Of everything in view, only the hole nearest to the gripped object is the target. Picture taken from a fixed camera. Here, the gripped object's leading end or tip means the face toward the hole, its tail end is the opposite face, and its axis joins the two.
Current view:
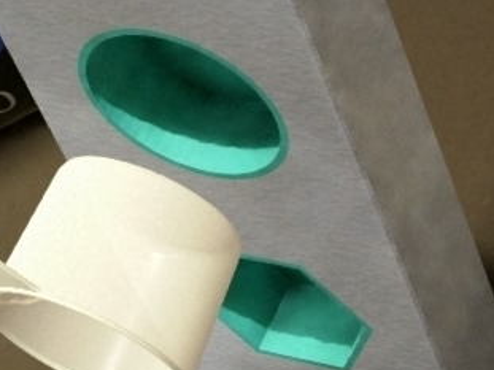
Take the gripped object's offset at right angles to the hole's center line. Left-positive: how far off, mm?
-4.6 mm
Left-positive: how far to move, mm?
4.6 mm
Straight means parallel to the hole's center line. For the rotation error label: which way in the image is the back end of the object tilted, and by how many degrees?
Right, 3°
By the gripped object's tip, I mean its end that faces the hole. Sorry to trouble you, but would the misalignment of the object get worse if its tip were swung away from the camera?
No
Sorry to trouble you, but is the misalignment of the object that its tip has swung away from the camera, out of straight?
No
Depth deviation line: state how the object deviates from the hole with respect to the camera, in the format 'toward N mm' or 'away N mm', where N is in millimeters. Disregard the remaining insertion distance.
away 12.7 mm
